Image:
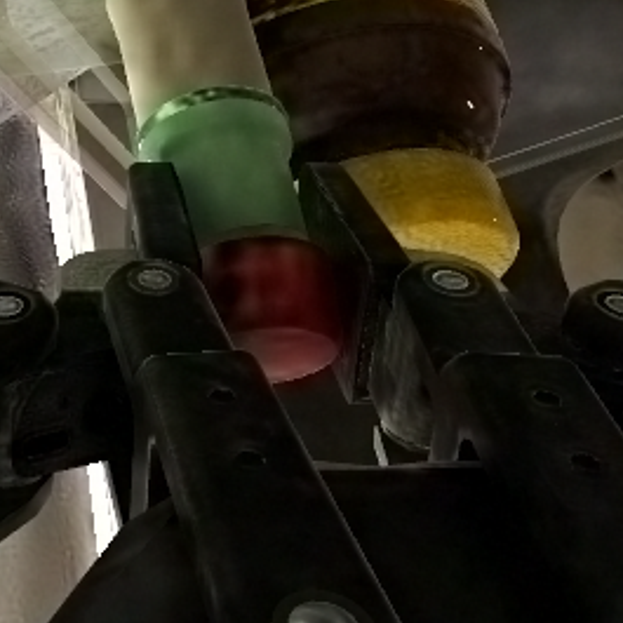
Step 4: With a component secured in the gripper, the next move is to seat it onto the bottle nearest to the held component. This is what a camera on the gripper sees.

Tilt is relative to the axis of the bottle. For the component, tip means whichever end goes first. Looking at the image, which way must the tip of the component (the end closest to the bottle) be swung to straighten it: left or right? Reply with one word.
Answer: left

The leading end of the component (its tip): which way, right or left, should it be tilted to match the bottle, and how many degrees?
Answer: Left, 5.1°

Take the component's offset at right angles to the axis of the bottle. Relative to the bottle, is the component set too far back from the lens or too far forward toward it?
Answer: Too far forward toward the lens, 7.0 mm.

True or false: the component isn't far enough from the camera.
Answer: True

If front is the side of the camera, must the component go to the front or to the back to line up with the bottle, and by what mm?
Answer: To the back, 7.0 mm.
